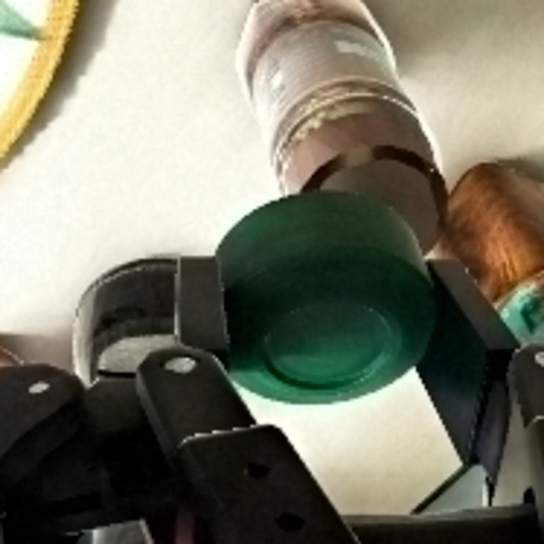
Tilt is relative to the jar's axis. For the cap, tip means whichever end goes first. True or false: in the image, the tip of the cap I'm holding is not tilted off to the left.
True

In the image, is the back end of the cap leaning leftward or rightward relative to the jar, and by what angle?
Leftward, 3.8°

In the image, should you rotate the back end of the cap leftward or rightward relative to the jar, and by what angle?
Rightward, 3.8°

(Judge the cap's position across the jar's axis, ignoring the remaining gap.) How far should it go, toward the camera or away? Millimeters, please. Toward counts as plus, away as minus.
-9.8 mm

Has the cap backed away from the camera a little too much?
No

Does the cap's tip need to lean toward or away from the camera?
It needs to lean away from the camera.

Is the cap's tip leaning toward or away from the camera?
It's leaning toward the camera.

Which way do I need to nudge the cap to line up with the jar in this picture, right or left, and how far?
Right, 14.1 mm
